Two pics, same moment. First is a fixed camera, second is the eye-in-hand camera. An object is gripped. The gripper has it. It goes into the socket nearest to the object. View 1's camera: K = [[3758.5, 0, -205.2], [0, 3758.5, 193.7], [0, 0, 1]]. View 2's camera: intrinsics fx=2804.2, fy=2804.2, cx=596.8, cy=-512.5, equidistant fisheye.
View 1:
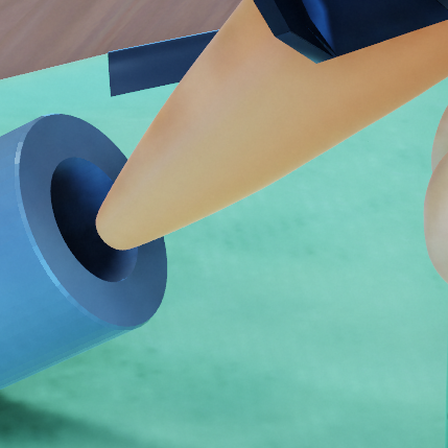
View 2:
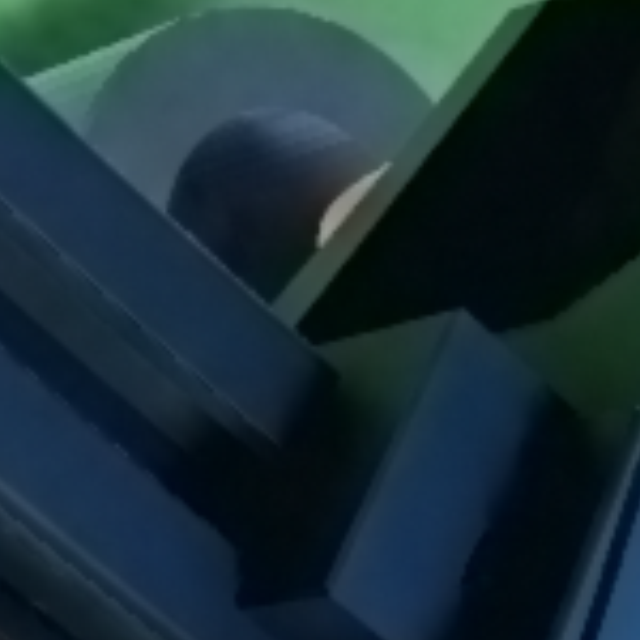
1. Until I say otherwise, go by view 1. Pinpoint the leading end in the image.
(107, 236)

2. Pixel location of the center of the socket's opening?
(94, 219)

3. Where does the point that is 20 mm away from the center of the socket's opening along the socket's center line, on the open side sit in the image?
(210, 164)

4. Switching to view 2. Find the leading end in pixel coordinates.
(355, 240)

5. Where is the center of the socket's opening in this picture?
(292, 254)

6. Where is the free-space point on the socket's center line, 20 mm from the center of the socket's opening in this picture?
(498, 200)

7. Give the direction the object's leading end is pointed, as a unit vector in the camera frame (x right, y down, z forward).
[-0.54, 0.21, 0.82]

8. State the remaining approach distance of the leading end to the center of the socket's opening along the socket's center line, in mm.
2 mm

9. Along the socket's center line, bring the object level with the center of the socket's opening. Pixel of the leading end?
(336, 245)

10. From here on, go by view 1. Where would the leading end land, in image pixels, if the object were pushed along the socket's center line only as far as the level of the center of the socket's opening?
(96, 241)

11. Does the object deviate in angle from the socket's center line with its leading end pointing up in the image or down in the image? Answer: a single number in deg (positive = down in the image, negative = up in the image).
13

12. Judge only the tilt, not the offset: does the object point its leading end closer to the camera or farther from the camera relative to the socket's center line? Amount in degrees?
Farther, 1°

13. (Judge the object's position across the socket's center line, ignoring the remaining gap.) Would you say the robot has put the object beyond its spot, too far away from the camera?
No

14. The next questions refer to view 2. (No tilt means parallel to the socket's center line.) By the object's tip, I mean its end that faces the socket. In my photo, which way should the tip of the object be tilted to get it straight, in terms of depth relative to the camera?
Toward the camera

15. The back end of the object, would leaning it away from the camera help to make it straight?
Yes
